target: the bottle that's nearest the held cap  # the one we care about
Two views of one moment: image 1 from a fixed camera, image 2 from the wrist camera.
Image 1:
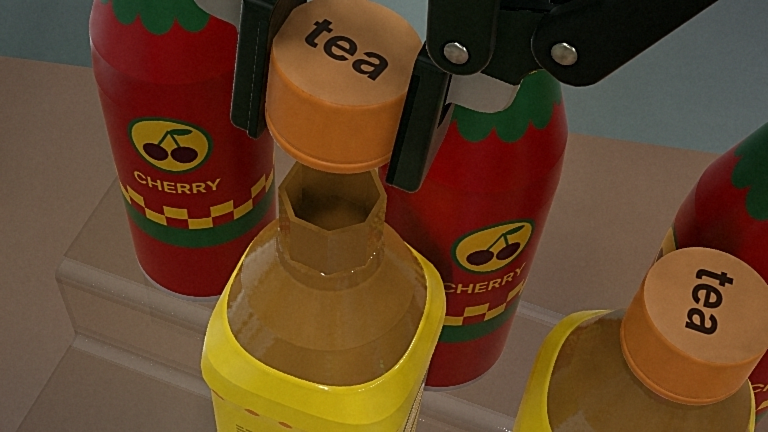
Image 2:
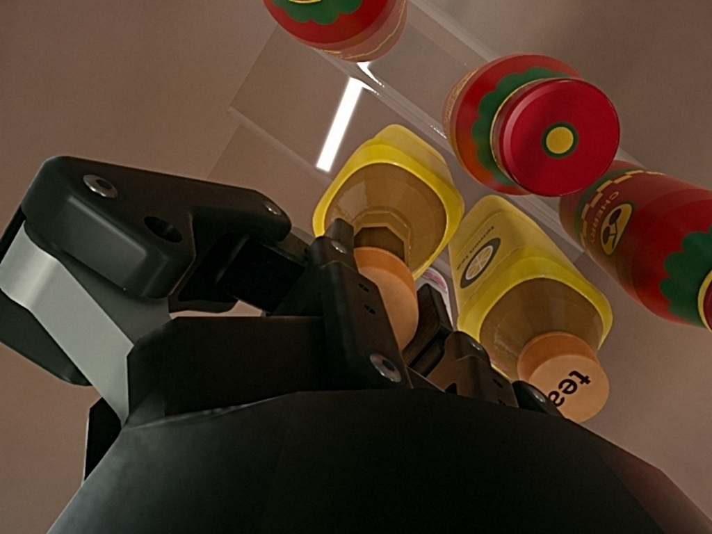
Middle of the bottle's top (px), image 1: (332,191)
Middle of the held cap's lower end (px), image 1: (338,119)
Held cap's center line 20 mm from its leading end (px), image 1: (349,51)
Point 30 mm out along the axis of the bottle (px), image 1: (336,107)
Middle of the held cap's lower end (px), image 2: (367,292)
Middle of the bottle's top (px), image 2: (376,254)
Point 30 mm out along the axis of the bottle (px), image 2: (368,280)
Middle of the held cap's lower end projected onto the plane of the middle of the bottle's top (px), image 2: (374,263)
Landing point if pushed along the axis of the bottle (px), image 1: (334,204)

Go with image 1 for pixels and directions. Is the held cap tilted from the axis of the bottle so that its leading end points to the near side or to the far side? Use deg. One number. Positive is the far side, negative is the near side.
-1

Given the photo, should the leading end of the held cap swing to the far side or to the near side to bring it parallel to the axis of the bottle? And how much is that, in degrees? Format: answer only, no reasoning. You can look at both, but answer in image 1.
Far side, 1°

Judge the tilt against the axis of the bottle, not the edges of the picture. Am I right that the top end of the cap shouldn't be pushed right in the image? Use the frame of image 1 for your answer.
Yes

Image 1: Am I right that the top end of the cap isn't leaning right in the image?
No

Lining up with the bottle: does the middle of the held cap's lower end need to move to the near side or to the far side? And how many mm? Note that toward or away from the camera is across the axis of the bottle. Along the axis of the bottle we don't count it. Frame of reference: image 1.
Far side, 3.7 mm

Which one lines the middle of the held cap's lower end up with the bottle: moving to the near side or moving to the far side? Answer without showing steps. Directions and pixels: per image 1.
Far side
